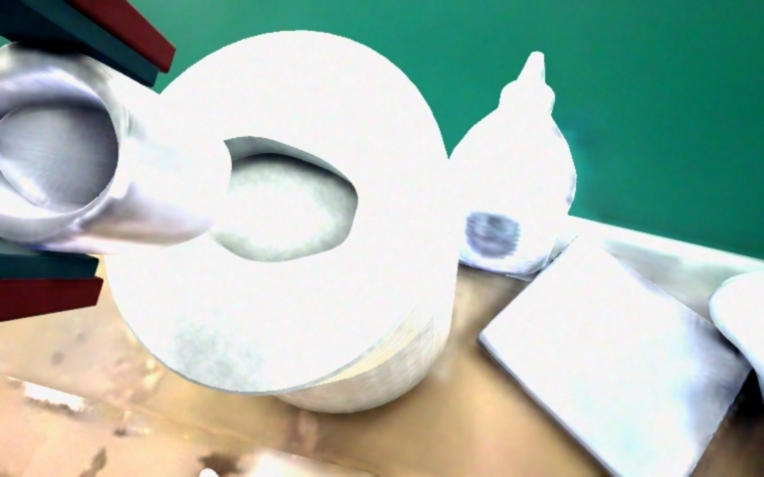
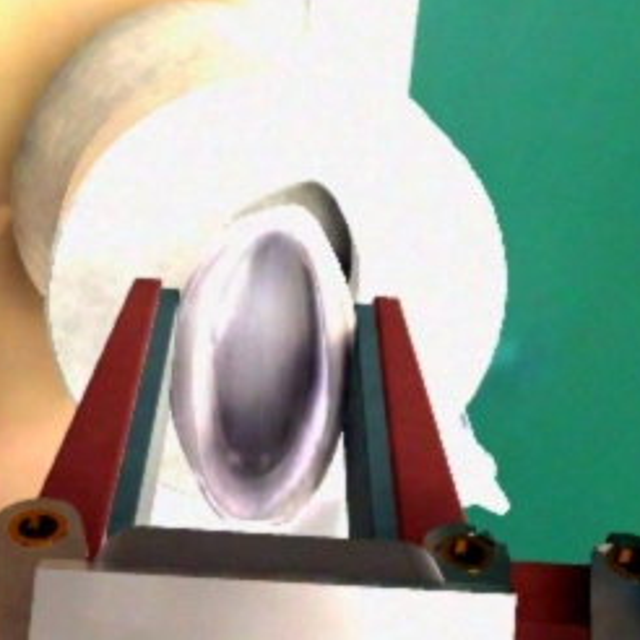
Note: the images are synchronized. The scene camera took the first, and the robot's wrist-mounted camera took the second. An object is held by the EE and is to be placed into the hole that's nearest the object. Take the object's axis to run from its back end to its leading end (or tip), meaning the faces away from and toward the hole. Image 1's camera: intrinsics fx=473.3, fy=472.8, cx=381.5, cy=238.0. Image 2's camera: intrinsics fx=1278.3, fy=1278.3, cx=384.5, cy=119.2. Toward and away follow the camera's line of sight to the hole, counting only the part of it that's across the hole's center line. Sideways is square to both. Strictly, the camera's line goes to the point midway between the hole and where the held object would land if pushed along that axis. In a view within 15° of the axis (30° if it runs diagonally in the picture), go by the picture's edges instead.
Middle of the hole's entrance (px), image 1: (259, 198)
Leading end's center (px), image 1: (118, 170)
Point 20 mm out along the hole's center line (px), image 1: (210, 168)
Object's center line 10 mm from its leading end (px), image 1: (59, 152)
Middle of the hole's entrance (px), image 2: (282, 300)
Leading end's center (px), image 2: (263, 343)
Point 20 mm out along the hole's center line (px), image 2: (293, 341)
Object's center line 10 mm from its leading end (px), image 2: (262, 361)
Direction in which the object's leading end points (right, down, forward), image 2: [-0.08, -0.11, 0.99]
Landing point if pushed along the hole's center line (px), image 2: (249, 272)
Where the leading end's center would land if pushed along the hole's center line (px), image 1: (230, 220)
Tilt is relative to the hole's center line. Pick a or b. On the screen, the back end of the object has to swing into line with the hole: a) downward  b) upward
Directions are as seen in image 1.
b
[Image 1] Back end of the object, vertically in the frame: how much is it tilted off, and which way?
7°, down
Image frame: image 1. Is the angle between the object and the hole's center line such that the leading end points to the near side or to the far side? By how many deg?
5° to the near side
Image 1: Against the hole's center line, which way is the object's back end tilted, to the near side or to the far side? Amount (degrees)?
5° to the far side
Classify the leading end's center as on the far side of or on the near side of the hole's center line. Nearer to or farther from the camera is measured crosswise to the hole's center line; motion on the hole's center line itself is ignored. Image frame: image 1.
Far side
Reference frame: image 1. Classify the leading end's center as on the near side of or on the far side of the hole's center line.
Far side
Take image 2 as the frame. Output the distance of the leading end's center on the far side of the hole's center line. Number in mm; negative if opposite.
-7.3
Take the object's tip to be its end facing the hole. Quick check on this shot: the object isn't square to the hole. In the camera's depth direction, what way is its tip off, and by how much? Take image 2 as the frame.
Away from the camera, 8°
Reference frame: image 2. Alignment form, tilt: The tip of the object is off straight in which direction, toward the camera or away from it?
The tip is off straight by 8° away from the camera.
